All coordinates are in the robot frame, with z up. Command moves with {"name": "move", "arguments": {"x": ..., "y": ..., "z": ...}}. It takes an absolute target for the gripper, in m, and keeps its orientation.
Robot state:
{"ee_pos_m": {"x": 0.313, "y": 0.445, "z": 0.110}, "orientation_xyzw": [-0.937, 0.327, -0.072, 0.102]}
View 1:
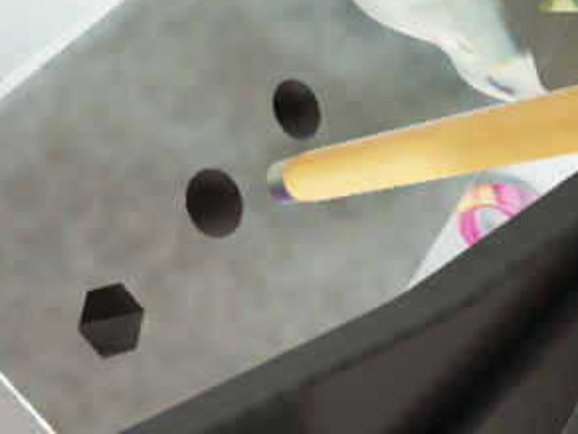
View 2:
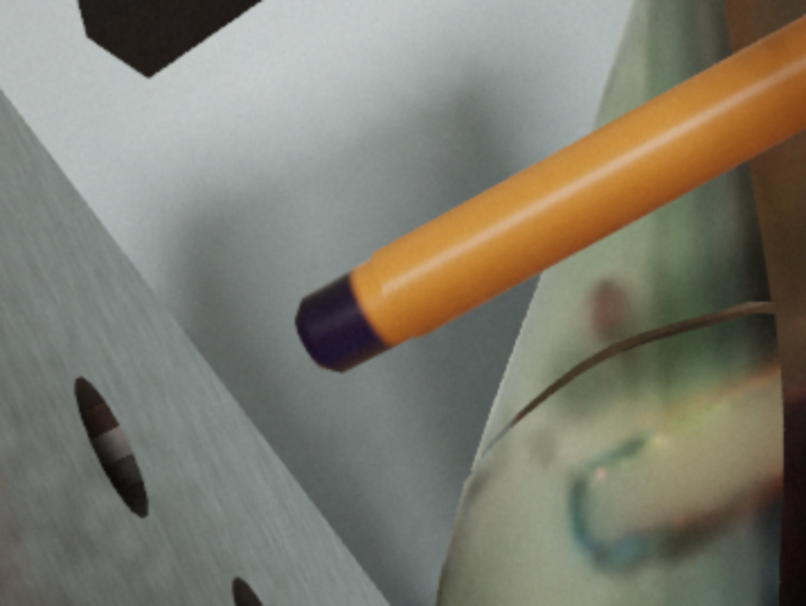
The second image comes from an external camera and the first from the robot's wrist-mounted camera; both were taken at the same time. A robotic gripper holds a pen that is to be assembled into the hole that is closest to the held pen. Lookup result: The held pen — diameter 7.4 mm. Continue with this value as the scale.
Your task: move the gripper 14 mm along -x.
{"name": "move", "arguments": {"x": 0.299, "y": 0.445, "z": 0.110}}
